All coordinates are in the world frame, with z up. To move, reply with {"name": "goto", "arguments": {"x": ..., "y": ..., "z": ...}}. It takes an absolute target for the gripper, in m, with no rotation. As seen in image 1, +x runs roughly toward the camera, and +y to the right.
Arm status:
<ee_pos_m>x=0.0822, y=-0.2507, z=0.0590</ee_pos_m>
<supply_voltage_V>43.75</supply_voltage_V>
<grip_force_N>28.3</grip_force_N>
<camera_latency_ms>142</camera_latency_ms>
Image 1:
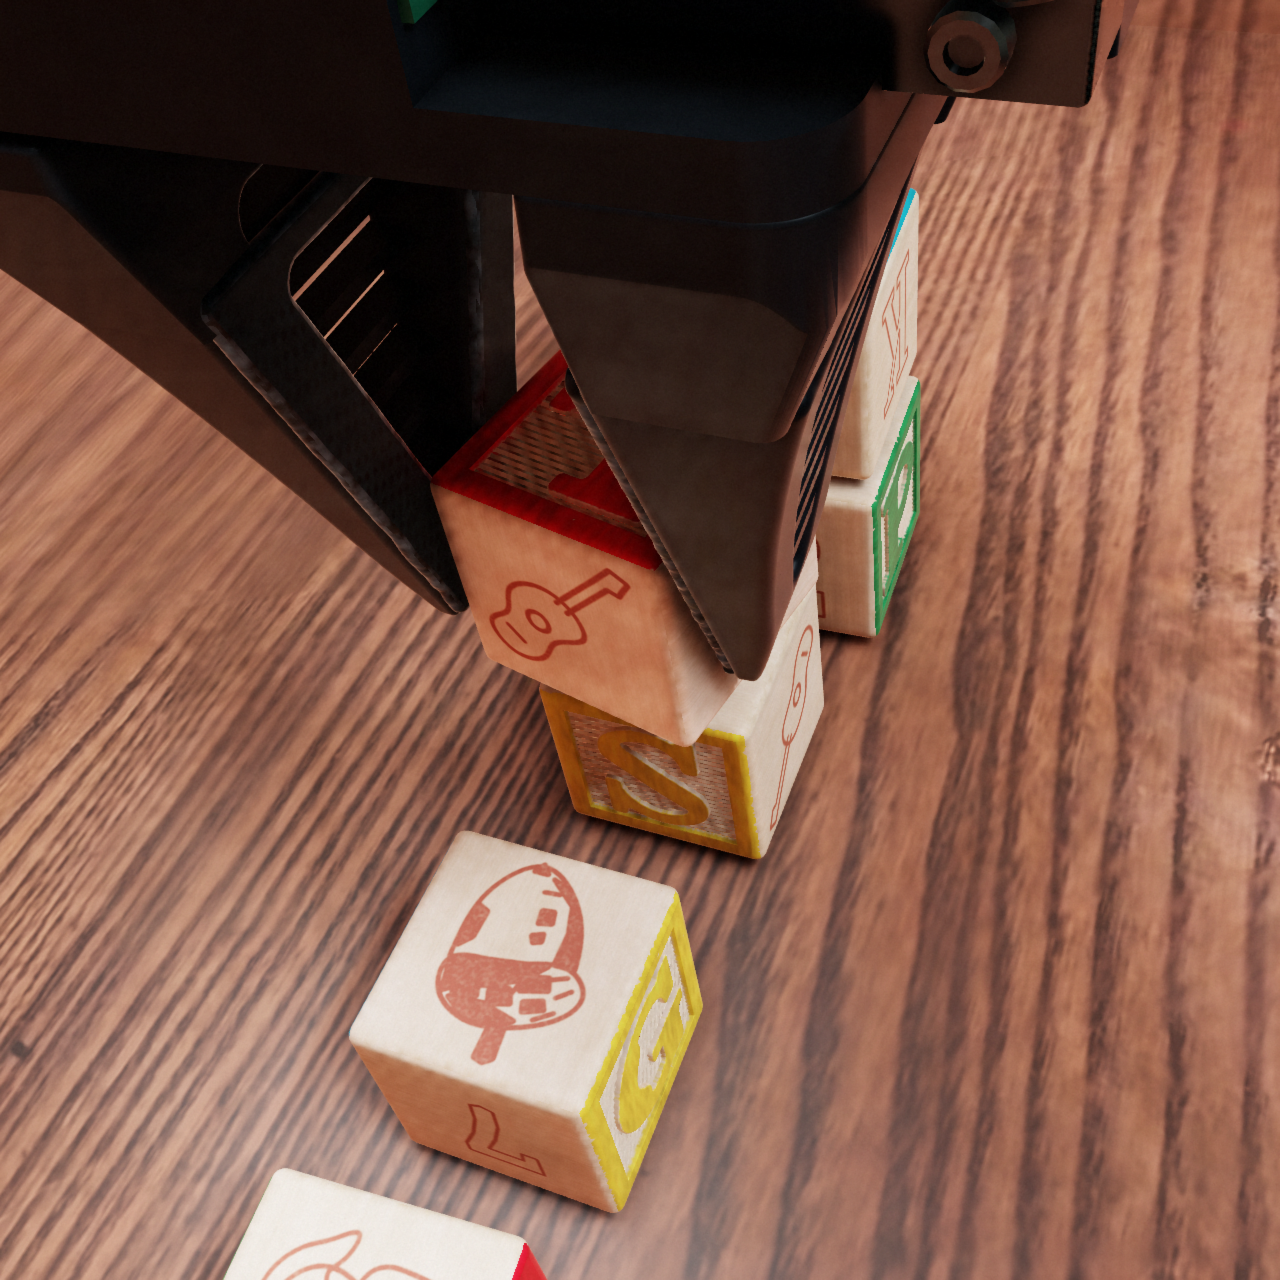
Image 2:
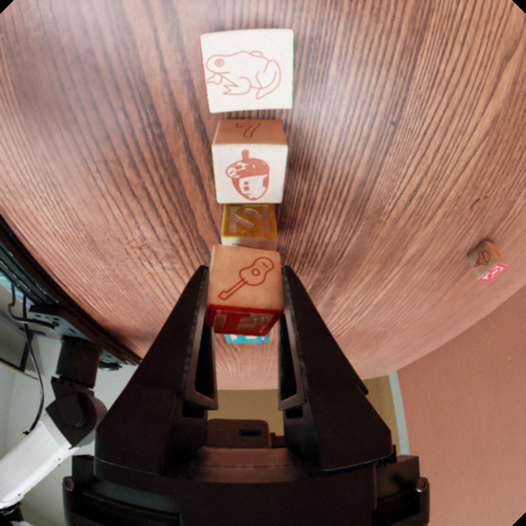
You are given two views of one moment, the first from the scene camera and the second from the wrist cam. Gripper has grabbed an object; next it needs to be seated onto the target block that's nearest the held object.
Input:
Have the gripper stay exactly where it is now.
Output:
{"name": "goto", "arguments": {"x": 0.0822, "y": -0.2507, "z": 0.0590}}
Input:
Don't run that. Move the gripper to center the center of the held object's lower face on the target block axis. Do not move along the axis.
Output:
{"name": "goto", "arguments": {"x": 0.0687, "y": -0.2496, "z": 0.0590}}
